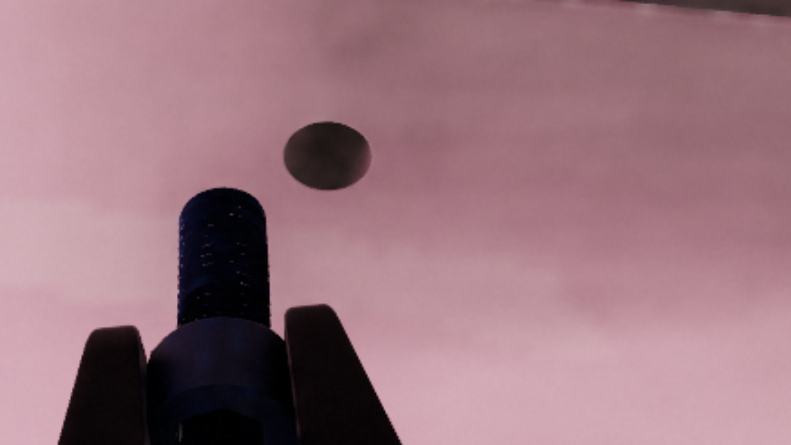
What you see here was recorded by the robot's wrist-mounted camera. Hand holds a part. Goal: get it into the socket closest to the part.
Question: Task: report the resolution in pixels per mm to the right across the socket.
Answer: 9.6
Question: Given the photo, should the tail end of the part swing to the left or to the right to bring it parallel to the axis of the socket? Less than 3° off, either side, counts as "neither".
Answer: left
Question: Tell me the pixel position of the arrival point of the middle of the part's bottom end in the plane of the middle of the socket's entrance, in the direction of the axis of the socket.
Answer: [233, 120]
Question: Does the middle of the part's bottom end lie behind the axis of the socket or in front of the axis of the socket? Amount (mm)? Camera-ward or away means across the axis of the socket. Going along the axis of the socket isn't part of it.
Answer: in front, 3.9 mm
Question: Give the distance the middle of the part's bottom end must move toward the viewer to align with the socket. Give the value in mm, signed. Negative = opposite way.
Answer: -3.9
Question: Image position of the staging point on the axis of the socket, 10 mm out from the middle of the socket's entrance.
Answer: [325, 221]
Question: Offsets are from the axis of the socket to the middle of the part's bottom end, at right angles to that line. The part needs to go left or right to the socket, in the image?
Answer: Right
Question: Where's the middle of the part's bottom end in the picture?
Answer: [222, 217]
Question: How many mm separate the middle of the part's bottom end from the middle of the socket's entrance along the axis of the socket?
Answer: 14.9 mm
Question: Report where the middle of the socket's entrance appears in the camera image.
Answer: [327, 157]
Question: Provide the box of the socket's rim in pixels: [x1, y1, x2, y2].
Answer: [284, 123, 370, 189]
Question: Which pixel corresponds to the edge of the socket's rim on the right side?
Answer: [371, 160]
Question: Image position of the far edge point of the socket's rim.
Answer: [324, 190]
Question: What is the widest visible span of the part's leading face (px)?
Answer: 88 px
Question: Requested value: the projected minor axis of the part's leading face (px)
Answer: 68 px
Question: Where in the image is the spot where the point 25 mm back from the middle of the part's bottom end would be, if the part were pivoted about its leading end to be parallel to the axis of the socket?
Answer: [199, 417]
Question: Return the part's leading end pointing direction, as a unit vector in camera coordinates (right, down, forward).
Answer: [-0.04, -0.65, 0.76]
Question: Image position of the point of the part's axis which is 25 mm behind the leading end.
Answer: [223, 407]
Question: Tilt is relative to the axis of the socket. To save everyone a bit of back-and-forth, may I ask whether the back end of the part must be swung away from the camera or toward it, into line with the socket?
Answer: Away
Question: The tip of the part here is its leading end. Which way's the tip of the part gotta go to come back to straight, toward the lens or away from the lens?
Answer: Toward
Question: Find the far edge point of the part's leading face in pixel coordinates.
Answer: [221, 251]
